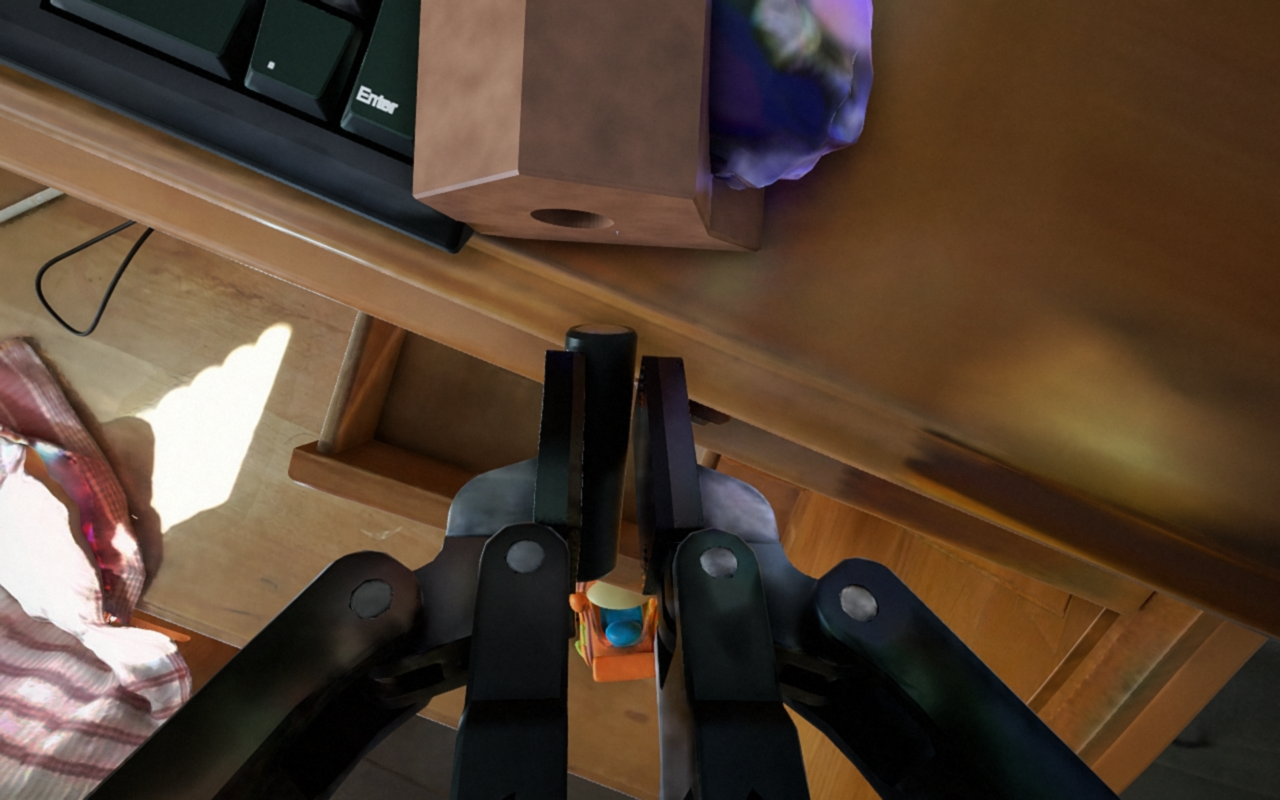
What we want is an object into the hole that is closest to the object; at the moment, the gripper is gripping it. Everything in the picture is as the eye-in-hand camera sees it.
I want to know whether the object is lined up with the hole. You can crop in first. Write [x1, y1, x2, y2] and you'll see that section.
[370, 70, 870, 570]
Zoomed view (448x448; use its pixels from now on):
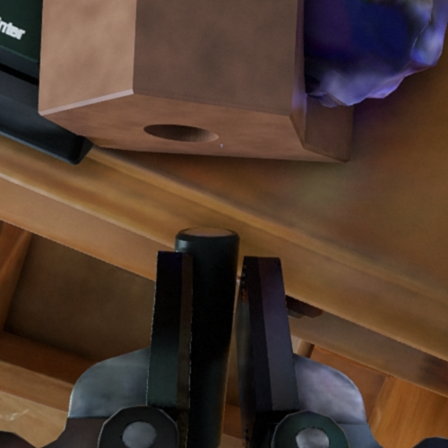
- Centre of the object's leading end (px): (208, 231)
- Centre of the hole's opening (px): (181, 133)
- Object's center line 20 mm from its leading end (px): (203, 323)
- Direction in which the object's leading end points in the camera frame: [0.06, -0.96, -0.26]
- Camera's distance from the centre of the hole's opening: 13.4 cm
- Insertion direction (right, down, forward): [0.05, -1.00, -0.02]
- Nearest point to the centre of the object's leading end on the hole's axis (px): (176, 228)
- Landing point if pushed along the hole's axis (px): (213, 137)

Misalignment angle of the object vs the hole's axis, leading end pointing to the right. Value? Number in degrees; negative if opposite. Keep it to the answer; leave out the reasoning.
0

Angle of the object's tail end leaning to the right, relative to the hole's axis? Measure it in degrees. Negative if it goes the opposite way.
0

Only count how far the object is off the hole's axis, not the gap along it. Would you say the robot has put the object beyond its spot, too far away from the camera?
Yes

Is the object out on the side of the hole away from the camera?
Yes

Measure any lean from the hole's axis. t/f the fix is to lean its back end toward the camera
true
